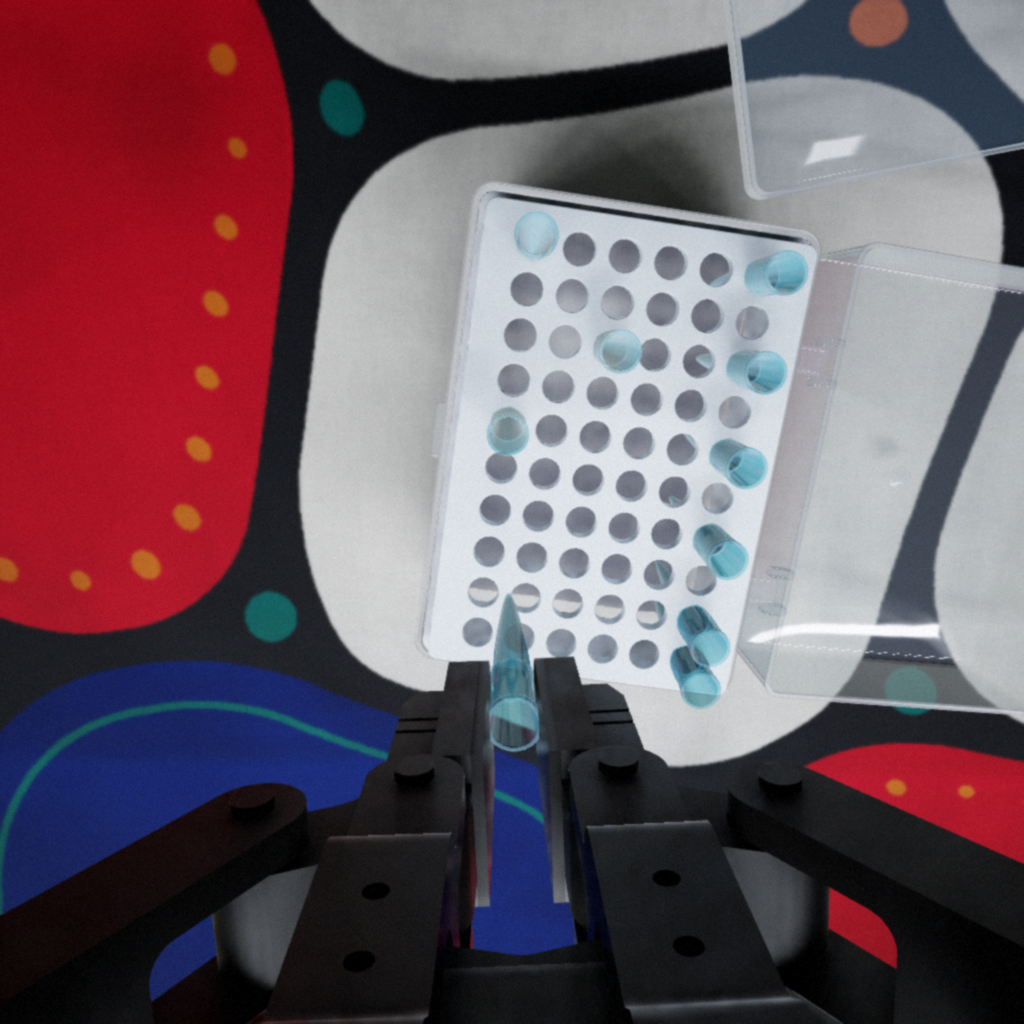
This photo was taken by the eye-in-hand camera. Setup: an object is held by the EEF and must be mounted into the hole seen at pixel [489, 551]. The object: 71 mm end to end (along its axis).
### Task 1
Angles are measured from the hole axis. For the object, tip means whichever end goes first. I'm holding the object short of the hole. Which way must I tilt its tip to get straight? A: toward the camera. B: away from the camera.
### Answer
A
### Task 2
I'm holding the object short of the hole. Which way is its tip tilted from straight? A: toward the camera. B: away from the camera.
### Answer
B
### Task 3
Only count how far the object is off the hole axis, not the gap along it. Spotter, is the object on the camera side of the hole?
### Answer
No
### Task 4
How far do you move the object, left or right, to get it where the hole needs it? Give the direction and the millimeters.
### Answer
5 mm left
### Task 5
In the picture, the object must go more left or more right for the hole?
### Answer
More left
